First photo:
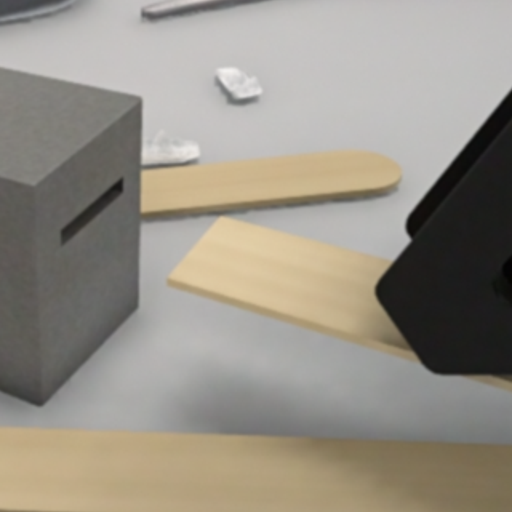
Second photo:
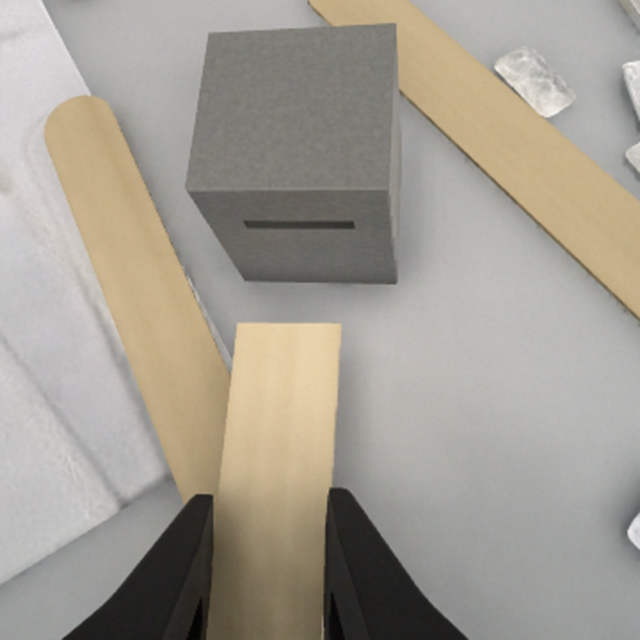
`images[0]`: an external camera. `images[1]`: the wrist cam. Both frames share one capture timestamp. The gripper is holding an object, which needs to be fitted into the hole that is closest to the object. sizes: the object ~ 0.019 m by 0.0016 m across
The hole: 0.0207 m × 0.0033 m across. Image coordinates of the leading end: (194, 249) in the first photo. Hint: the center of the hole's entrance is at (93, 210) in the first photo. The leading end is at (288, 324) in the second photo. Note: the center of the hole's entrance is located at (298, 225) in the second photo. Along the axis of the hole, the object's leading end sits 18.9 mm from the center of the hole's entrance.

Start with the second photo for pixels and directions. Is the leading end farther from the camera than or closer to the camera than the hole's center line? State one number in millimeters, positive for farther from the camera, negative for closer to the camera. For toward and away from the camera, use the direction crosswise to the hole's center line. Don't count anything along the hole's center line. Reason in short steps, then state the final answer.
The second photo: leading end at (288, 324), hole at (298, 225)
The first photo: leading end at (194, 249), hole at (93, 210)
Let g be the gap along the axis, d the offset away from the second photo's camera, and s the offset to the right in the second photo
s ≈ -0.2 mm
In the second photo it looks 17.9 mm out along the axis: 0.91 g + 0.42 d = 17.9
In the first photo it looks 1.7 mm across the axis (down is positive): 0.92 d - 0.39 s = 1.7
Solving: g = 18.9 mm, d = 1.8 mm
Answer: 1.8

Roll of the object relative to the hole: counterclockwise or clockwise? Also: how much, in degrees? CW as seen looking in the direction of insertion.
Counterclockwise, 4°

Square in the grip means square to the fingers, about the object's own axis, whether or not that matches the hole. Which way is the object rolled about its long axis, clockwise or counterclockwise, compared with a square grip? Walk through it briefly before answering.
Across its leading end, its midline runs from (238, 323) to (340, 324)
Square in the fingers, that would run from (236, 319) to (341, 328)
So it's rolled about 15° counterclockwise
Answer: Counterclockwise

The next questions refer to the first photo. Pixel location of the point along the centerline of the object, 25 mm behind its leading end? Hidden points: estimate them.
(350, 294)

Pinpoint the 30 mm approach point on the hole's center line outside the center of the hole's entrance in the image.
(262, 258)

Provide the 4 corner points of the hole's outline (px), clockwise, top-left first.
(60, 230), (123, 175), (123, 192), (61, 247)

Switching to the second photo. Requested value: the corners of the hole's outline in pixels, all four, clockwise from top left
(243, 221), (353, 221), (355, 229), (247, 228)

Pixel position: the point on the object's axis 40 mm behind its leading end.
(268, 562)

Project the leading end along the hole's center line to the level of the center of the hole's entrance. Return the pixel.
(297, 228)

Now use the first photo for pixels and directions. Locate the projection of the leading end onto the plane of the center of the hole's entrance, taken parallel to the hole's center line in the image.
(91, 220)

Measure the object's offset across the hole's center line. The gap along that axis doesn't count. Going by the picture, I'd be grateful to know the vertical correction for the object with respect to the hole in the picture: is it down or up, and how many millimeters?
Up, 1.7 mm

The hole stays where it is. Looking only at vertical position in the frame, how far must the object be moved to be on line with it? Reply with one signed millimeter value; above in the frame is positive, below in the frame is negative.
+1.7 mm

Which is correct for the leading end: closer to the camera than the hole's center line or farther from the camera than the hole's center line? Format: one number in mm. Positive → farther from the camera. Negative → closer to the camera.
0.5

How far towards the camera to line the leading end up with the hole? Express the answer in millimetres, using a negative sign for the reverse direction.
0.5
